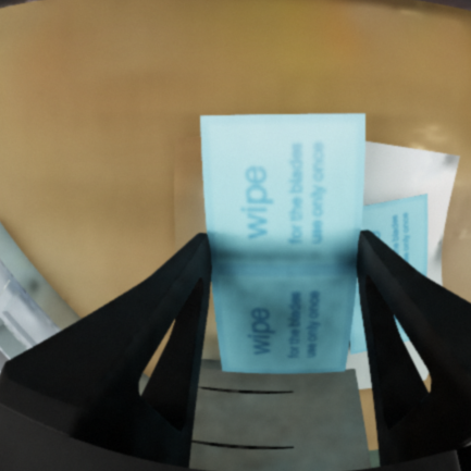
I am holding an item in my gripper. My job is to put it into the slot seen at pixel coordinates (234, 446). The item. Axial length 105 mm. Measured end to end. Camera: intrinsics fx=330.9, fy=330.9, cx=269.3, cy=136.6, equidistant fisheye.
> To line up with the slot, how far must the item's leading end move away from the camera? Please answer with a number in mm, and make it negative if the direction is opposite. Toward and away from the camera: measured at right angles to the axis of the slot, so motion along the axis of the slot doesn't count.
-20.6
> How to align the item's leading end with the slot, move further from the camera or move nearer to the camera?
Nearer
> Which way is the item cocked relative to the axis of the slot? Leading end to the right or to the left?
Left
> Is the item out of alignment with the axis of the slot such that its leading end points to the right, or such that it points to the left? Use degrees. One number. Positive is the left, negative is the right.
2
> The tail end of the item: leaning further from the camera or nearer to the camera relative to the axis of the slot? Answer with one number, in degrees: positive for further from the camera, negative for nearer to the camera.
10
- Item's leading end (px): (283, 373)
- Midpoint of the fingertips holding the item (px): (283, 246)
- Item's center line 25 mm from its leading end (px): (284, 330)
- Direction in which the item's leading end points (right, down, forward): [0.02, 0.99, 0.12]
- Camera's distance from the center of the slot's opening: 16.8 cm
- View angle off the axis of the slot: 21 degrees
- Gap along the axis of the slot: 31.0 mm
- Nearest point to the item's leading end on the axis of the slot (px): (225, 421)
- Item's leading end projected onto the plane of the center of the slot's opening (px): (283, 404)
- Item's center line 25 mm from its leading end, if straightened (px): (283, 338)
